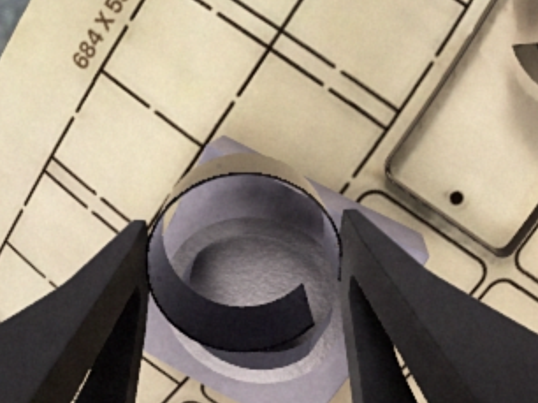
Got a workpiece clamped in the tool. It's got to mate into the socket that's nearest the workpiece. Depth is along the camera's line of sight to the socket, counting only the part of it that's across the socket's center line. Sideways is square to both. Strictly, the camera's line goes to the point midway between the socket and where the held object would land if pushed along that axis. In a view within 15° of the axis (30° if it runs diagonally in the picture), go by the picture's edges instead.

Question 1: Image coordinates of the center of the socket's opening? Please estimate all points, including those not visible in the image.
(253, 306)
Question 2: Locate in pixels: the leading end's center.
(243, 234)
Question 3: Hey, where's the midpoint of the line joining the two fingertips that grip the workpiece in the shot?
(243, 236)
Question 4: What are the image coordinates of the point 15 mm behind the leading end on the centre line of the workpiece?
(243, 255)
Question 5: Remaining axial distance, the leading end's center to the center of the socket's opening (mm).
13.4 mm
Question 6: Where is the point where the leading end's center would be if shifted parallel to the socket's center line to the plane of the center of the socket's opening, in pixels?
(253, 219)
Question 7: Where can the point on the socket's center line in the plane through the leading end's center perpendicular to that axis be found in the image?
(243, 327)
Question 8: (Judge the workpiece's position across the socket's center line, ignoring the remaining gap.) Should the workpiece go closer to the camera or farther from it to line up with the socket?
Farther
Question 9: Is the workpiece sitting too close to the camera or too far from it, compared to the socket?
Too close
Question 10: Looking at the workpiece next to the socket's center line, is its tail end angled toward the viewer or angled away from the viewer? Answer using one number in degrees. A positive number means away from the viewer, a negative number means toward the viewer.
-6
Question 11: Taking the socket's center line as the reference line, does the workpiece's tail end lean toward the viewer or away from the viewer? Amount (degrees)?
6 deg toward
